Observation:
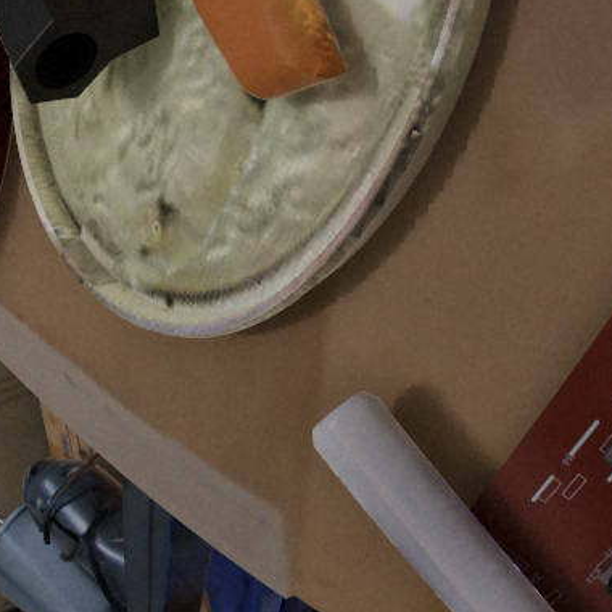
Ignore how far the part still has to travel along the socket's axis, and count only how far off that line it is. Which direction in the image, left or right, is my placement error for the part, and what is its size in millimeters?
Right, 6 mm

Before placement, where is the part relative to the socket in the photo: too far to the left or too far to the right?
It's too far to the right.

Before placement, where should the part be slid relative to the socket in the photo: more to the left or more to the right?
It should be slid more to the left.

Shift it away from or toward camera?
Toward

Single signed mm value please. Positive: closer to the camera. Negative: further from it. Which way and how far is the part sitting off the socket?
-4

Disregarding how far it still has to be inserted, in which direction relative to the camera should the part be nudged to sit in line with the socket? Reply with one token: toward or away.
toward
